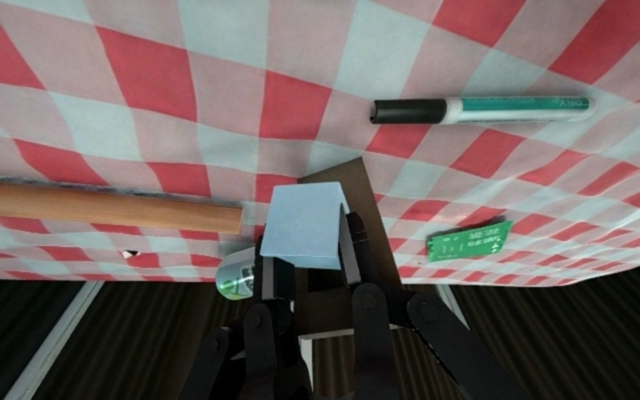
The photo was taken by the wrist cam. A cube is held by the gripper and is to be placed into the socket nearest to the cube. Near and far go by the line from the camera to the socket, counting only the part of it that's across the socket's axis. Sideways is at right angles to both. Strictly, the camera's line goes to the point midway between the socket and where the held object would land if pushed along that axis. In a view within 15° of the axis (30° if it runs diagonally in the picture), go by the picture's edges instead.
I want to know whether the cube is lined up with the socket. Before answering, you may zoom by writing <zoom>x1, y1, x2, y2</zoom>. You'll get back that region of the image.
<zoom>230, 140, 410, 320</zoom>
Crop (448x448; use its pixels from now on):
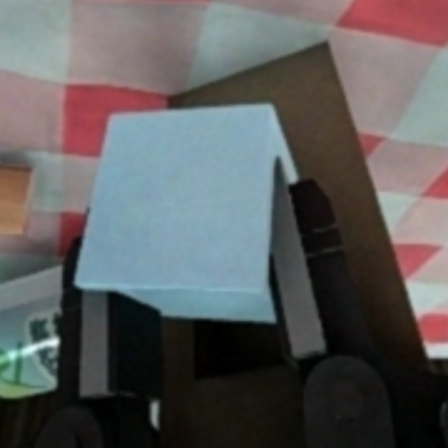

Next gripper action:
Swing the cube's back end 14° away from the viewer, pivoting on its leading end. Turn it 13° anticlockwise, as seen from its back end. Move the cube 1.9 mm to the right and 10.2 mm toward the viewer. Then guide it straight in.

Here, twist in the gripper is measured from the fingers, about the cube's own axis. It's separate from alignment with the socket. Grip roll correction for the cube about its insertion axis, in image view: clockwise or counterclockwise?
counterclockwise

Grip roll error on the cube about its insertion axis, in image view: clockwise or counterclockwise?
clockwise
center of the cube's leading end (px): (225, 243)
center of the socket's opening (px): (265, 281)
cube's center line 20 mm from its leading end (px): (200, 217)
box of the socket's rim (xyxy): [192, 193, 364, 382]
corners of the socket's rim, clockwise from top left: (192, 231), (327, 193), (364, 349), (194, 382)
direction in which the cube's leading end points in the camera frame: [0.26, 0.44, 0.86]
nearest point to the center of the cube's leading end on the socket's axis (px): (253, 266)
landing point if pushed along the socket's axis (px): (238, 259)
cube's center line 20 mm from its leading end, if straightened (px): (190, 201)
